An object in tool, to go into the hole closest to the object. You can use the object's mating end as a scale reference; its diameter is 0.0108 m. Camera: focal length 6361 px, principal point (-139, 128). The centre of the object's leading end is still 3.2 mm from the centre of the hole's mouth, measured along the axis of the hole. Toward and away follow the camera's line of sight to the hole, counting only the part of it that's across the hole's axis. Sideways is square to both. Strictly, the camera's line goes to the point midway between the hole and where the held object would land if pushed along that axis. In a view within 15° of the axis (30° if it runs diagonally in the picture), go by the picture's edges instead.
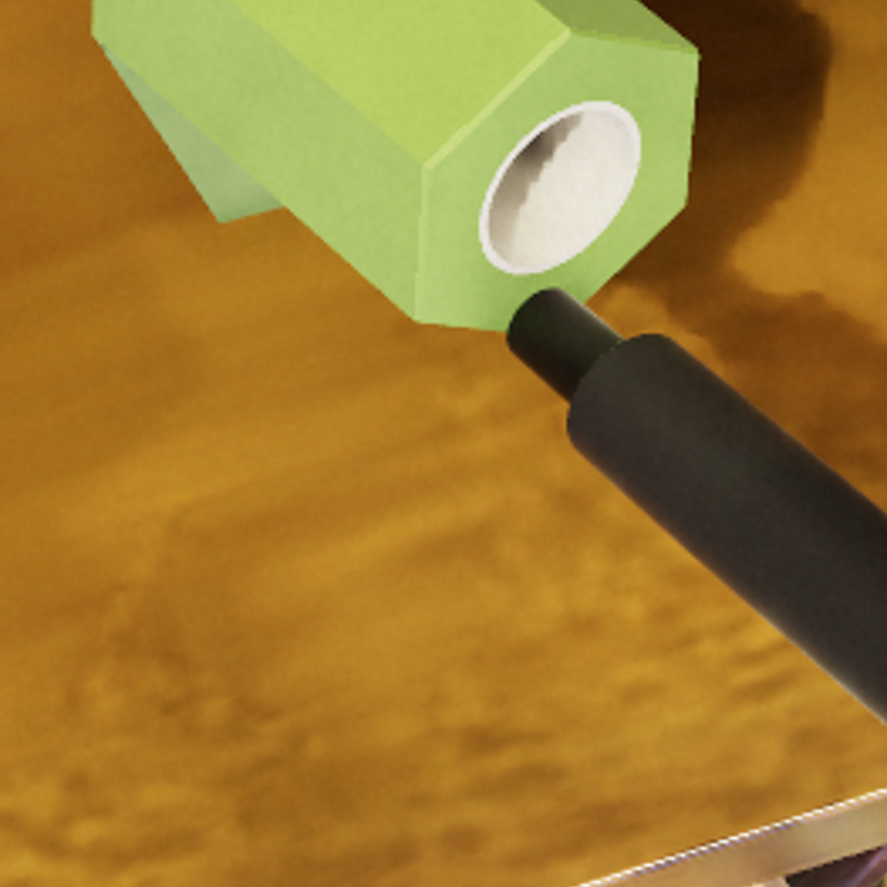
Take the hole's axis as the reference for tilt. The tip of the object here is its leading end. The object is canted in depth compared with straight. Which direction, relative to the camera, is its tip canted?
Away from the camera
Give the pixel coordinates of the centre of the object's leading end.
(537, 321)
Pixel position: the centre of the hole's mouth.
(560, 188)
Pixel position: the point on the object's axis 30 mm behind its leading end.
(804, 549)
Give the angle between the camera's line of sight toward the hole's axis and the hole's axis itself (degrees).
54°
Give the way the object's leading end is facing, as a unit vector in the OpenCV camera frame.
[-0.53, -0.49, 0.69]
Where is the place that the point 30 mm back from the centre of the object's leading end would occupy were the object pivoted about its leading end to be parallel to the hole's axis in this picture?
(809, 558)
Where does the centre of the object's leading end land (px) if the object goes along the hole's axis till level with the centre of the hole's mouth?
(510, 296)
